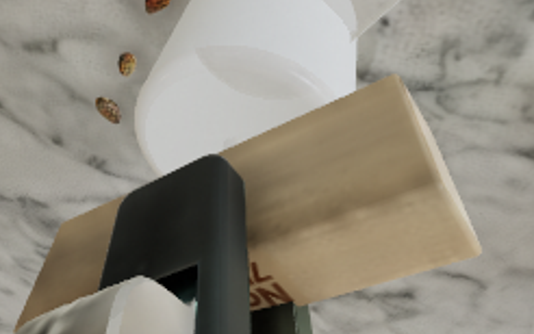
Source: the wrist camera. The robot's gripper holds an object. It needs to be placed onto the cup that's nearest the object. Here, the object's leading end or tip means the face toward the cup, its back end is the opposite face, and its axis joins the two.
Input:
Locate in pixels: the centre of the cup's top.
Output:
[235, 150]
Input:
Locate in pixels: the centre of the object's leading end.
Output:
[223, 182]
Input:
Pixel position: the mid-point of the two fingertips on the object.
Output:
[211, 220]
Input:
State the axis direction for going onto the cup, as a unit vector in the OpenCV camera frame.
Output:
[0.23, -0.57, 0.78]
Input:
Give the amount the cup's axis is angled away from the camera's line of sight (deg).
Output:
45°
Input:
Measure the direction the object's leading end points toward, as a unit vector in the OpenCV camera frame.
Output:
[0.10, -0.55, 0.83]
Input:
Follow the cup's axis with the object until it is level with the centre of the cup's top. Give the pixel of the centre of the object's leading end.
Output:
[230, 160]
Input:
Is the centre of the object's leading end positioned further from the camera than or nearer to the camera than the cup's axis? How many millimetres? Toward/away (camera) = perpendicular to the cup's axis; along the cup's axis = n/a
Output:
Further, 3.1 mm
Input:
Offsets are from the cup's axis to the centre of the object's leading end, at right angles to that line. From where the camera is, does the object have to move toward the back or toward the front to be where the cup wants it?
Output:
front
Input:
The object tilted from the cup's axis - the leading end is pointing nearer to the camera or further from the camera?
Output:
Further
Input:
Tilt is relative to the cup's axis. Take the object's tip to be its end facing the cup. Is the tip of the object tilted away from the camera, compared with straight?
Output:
Yes
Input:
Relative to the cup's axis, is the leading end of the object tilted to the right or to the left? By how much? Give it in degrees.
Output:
Left, 7°
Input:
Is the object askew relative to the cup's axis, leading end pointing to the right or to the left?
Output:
Left
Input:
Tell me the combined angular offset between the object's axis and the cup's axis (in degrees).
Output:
8°
